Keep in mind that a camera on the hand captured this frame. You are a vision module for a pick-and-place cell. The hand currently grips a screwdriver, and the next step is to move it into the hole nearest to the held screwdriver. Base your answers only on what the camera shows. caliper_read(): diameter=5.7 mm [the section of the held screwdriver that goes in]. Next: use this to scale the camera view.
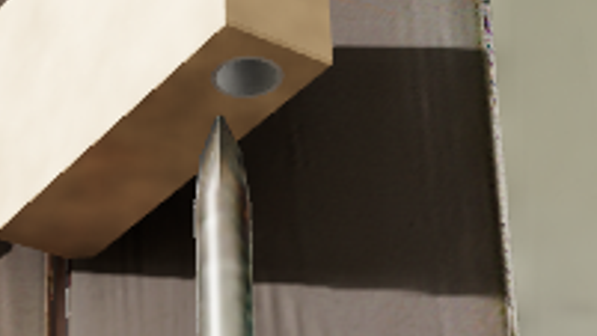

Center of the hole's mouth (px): x=247, y=77
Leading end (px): x=219, y=116
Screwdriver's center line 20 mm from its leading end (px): x=225, y=294
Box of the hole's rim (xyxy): [215, 59, 278, 95]
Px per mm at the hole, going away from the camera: 5.4
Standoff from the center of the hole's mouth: 6 mm
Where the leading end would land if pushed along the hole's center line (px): x=218, y=69
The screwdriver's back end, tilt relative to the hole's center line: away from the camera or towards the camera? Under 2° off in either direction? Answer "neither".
Away
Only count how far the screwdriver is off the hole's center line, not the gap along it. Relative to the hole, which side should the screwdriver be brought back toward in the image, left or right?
Right
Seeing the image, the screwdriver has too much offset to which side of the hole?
The left
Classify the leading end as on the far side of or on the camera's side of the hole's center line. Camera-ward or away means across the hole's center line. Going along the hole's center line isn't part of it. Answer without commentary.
Camera's side
